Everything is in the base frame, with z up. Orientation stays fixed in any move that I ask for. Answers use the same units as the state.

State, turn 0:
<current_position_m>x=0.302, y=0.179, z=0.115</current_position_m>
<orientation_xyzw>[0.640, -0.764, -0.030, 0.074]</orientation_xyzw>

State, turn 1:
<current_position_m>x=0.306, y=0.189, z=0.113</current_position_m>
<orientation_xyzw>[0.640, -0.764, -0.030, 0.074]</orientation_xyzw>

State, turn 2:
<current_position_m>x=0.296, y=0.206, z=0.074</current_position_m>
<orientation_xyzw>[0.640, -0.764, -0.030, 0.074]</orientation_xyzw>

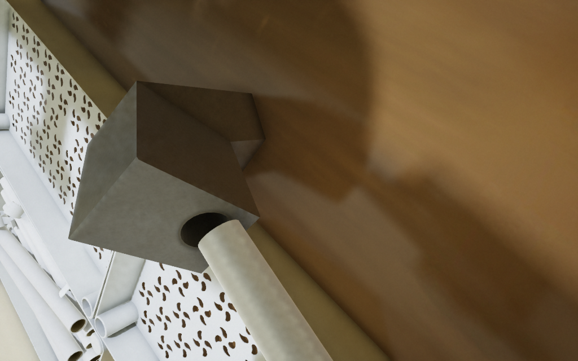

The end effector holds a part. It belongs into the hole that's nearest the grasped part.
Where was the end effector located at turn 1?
x=0.306, y=0.189, z=0.113

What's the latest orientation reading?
[0.640, -0.764, -0.030, 0.074]
